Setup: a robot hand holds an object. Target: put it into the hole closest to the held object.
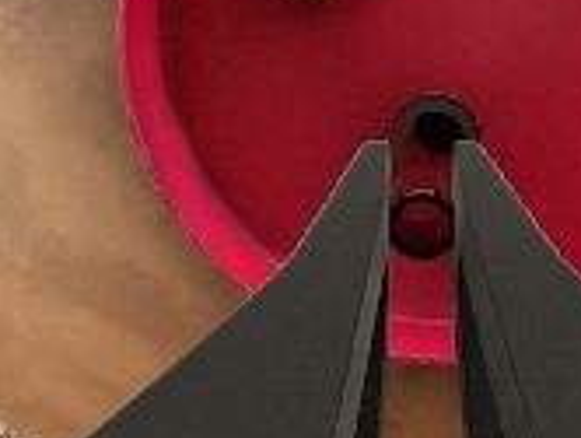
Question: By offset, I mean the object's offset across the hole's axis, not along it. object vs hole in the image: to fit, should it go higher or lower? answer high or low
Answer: high

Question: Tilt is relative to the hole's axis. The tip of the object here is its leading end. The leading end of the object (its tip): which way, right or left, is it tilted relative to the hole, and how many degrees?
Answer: Left, 5.6°
